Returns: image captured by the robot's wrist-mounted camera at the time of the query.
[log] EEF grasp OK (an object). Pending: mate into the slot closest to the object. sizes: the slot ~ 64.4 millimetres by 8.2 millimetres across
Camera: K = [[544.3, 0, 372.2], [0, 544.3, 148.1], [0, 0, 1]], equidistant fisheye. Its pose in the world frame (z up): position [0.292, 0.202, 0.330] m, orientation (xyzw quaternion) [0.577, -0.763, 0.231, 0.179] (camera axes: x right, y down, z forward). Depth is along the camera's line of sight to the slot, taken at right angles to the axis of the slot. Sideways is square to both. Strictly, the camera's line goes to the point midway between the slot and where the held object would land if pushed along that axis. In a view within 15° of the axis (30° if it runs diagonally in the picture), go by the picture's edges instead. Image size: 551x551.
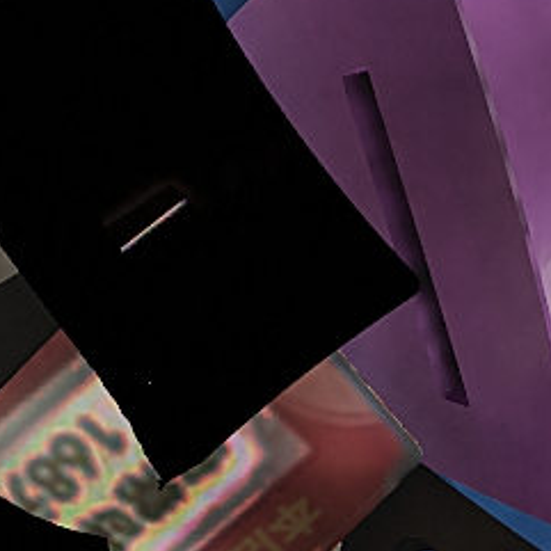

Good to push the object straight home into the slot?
No. Swing the object's tail end 15.5° up in the image and 10.2° towards the camera, pivoting on its leading end. Move the object 7 mm up in the image and 2 mm away from the camera. Then push it straight in.
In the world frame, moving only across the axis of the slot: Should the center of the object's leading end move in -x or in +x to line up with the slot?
+x
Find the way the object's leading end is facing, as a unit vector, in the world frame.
[0.36, -0.93, 0.08]
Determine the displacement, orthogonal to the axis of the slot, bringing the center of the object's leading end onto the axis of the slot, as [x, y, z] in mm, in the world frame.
[6.1, 0.3, -3.9]
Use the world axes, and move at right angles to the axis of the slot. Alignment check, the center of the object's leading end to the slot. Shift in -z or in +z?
-z
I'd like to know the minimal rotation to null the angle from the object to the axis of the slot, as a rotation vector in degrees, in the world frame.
[4, 0, -18]
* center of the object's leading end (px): x=329, y=340
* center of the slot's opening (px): x=408, y=250
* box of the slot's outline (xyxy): [340, 65, 470, 408]
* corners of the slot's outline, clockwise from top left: x=340, y=76, x=366, y=65, x=470, y=408, x=442, y=398
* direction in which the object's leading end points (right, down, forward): [0.69, -0.57, 0.46]
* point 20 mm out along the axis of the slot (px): x=312, y=298
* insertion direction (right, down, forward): [0.78, -0.28, 0.56]
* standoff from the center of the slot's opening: 21 mm
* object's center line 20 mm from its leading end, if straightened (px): x=211, y=399
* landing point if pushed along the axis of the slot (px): x=433, y=283
